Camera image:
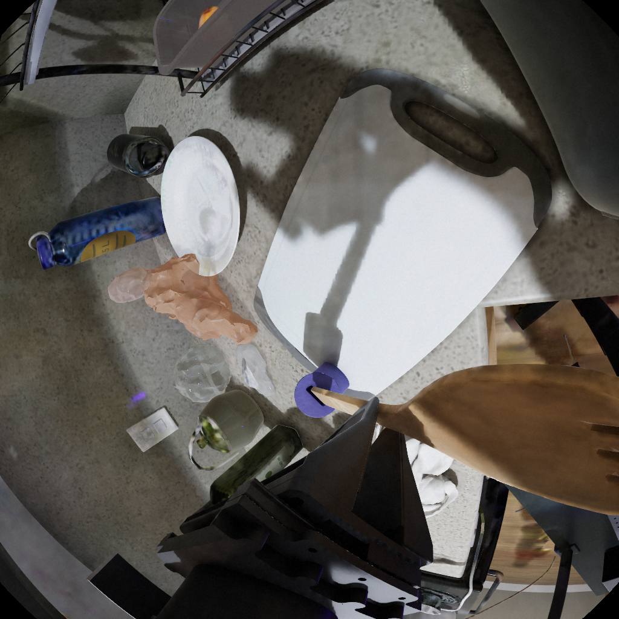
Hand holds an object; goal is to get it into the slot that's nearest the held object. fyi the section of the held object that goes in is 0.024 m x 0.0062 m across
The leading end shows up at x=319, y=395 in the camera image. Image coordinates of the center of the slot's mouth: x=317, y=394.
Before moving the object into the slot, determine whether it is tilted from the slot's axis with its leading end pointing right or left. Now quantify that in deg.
10 degrees left

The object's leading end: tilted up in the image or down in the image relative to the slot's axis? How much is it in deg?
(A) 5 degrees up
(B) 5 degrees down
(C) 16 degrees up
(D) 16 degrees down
A

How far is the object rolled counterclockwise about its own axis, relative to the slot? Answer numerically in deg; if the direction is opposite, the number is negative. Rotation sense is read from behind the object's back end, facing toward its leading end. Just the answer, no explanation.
0

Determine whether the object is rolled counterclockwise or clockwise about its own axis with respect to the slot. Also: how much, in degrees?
0 degrees

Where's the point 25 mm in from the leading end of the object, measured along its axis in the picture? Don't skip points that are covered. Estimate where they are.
x=324, y=397

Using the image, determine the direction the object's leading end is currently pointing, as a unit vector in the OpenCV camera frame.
[-0.18, 0.22, 0.96]

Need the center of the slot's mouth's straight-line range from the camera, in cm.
31.4 cm

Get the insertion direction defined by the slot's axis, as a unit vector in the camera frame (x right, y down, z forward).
[0.00, 0.31, 0.95]

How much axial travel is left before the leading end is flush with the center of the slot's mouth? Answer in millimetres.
Hard to tell from nearly end-on: about 0 to 15 mm. A look from the side would settle it.

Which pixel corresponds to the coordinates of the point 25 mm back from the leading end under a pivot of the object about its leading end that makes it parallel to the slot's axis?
x=320, y=395

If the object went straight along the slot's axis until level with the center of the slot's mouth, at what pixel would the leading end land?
x=319, y=395

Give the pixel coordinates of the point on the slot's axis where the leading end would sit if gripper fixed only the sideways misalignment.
x=317, y=394
